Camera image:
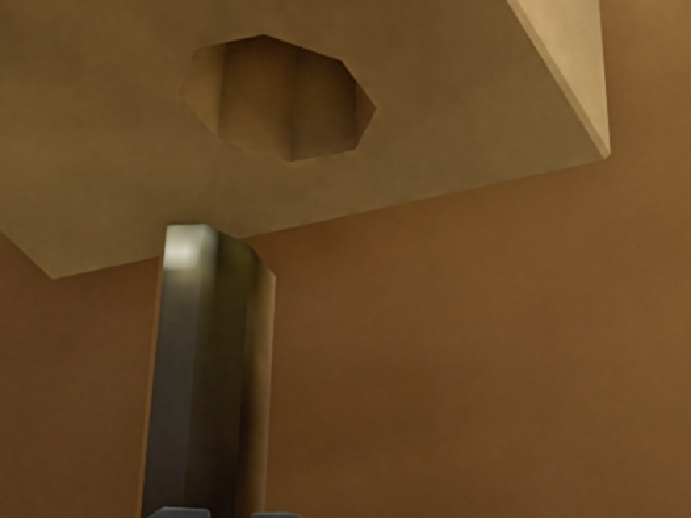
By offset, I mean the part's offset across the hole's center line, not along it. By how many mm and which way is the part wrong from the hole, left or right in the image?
3.2 mm left
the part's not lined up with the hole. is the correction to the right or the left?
to the right
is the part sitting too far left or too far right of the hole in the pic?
too far left
